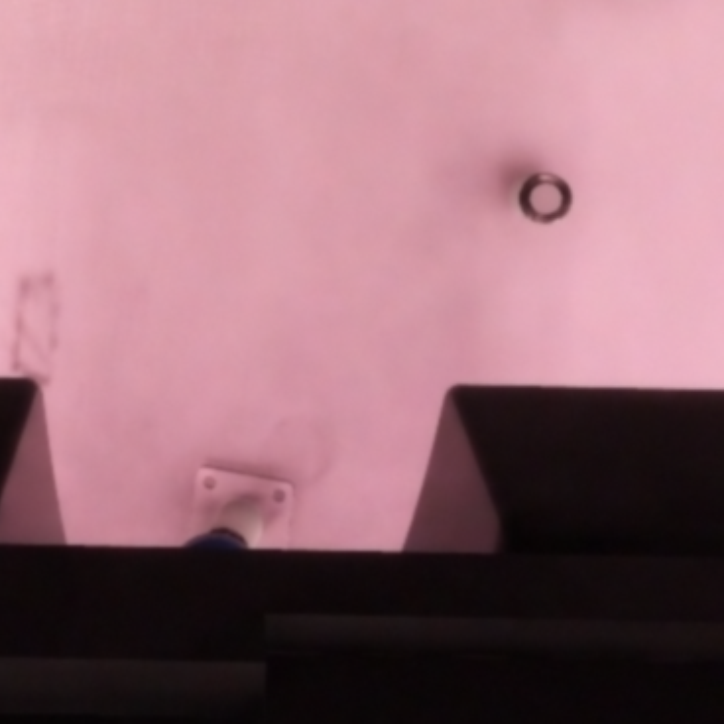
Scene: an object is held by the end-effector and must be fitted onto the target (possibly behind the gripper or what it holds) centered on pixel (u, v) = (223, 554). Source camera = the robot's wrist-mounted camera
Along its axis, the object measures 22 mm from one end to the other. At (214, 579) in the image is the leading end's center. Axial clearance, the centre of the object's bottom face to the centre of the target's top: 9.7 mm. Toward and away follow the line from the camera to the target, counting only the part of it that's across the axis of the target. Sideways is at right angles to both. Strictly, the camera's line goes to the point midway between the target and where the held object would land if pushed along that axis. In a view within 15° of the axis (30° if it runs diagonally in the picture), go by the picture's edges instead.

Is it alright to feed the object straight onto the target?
No. Swing the object's rear end 8 degrees left and 8 degrees away from the camera, pivoting on its leading end. Then push it straight on.

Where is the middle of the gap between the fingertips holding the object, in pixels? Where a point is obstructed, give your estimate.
(210, 584)

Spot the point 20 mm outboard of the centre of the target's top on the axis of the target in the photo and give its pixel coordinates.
(198, 604)

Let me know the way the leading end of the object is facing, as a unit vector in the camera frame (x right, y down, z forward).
[0.00, 0.06, 1.00]

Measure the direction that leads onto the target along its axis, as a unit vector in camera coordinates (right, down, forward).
[0.19, 0.00, 0.98]

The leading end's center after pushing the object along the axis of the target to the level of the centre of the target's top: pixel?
(225, 556)

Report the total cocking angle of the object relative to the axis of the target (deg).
12 degrees
